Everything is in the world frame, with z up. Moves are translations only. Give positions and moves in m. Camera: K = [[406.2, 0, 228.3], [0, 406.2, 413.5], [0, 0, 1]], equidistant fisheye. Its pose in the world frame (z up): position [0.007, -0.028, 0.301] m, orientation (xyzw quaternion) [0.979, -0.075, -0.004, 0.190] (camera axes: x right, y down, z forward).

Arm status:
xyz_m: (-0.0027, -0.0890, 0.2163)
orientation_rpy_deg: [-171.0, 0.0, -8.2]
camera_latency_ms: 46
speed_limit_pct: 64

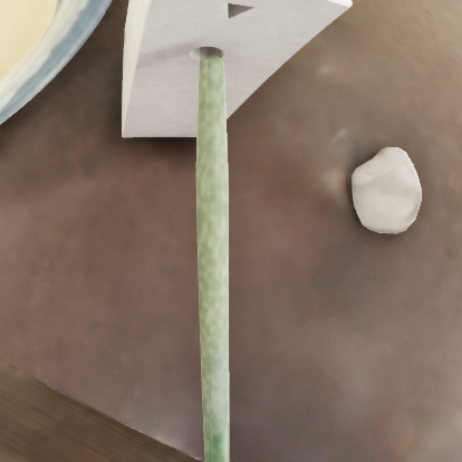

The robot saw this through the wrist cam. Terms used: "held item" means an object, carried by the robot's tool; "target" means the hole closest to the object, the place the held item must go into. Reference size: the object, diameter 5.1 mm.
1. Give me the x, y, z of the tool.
(-0.0027, -0.0890, 0.2163)
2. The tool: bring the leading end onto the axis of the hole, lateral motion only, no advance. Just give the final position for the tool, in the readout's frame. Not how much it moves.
(-0.0035, -0.0889, 0.2117)
